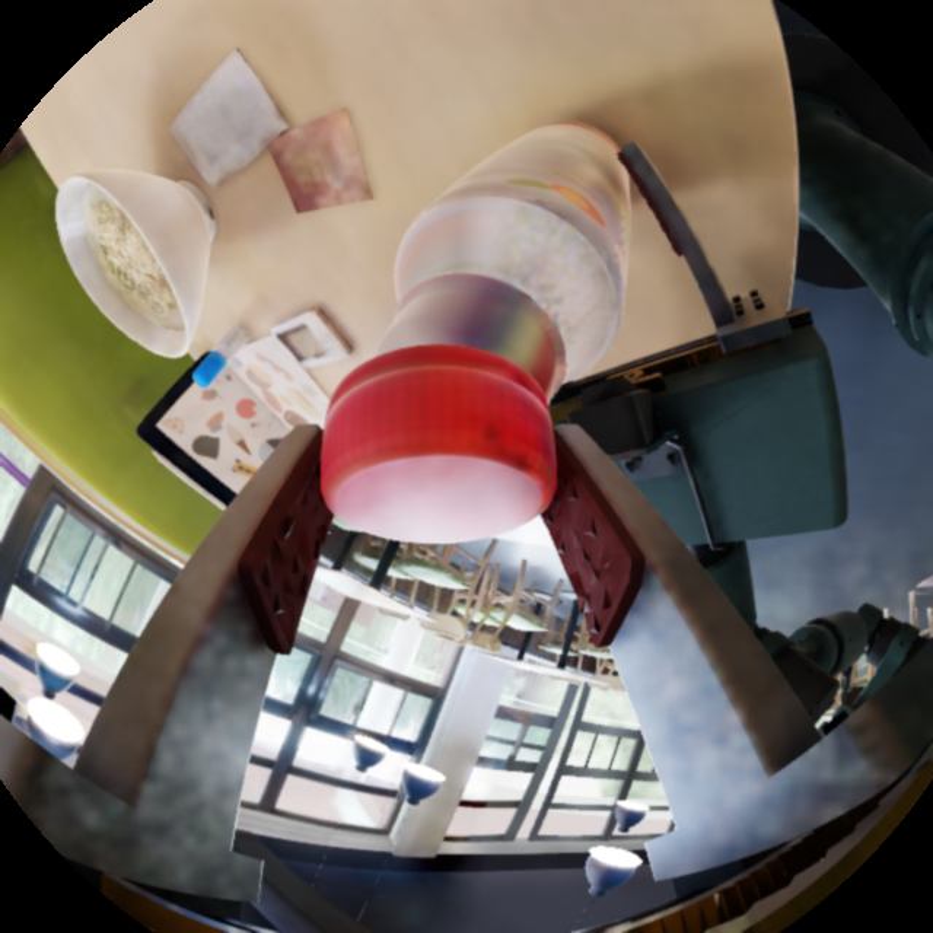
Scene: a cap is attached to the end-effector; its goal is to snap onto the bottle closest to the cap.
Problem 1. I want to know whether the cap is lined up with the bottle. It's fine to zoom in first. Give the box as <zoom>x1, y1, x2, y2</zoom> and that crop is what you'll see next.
<zoom>300, 260, 630, 590</zoom>
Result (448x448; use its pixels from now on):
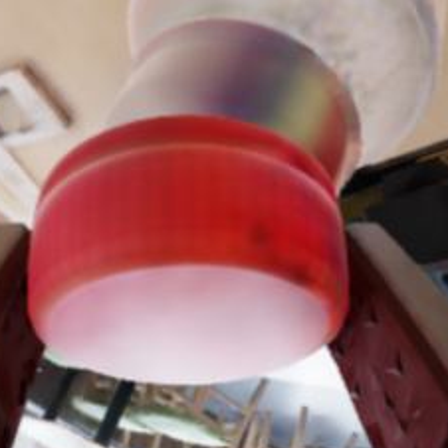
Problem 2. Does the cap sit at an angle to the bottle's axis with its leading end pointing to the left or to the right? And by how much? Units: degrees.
21° left
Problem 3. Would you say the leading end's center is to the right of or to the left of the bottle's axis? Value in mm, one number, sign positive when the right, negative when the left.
-0.5
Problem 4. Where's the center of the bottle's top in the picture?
[211, 181]
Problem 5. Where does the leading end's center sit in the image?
[187, 223]
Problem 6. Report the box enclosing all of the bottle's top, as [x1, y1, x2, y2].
[101, 84, 331, 256]
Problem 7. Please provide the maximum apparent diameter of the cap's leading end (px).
298
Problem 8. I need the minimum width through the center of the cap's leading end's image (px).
181
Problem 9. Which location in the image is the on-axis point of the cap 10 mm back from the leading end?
[188, 286]
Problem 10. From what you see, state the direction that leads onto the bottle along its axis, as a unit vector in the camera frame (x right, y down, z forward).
[0.33, -0.81, 0.48]
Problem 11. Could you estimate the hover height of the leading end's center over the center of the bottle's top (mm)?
8.4
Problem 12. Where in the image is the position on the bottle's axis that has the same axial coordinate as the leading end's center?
[190, 225]
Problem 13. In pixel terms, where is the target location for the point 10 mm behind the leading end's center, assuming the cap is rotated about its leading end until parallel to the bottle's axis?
[158, 282]
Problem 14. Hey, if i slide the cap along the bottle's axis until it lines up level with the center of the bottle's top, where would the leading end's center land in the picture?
[208, 180]
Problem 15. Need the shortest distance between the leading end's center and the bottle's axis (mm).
0.5
